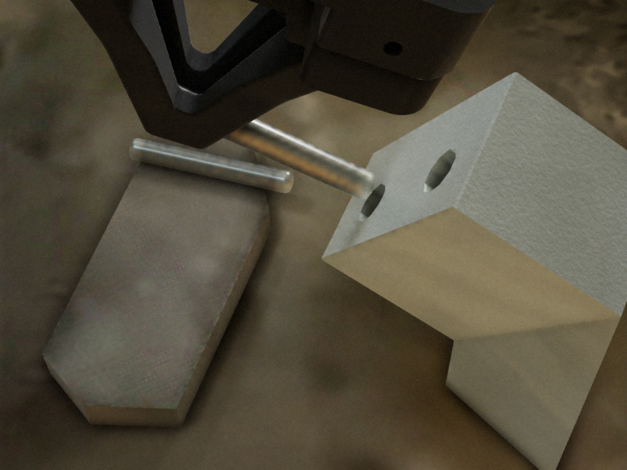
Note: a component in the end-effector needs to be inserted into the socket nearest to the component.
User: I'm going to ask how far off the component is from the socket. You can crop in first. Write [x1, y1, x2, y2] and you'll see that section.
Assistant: [240, 70, 430, 260]
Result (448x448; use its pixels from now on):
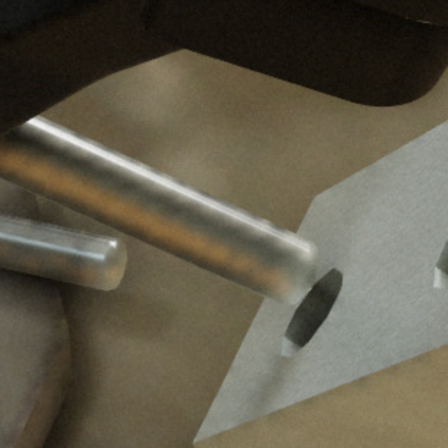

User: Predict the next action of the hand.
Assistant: Swing the component's rear end 8° up in the image and 6° away from the camera, pivoting on its leading end. Shift the component 2.7 mm down in the image and 2.1 mm towards the camera. Then push it straight in.

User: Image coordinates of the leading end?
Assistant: [306, 277]

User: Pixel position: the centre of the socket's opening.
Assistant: [312, 312]

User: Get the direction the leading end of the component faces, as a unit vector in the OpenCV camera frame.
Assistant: [0.87, 0.37, 0.33]

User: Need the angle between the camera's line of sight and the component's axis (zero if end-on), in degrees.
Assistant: 69°

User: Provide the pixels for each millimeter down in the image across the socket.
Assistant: 9.8

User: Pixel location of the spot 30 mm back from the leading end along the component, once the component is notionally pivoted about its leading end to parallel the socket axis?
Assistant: [60, 120]

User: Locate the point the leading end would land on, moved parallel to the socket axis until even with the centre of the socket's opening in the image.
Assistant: [321, 287]
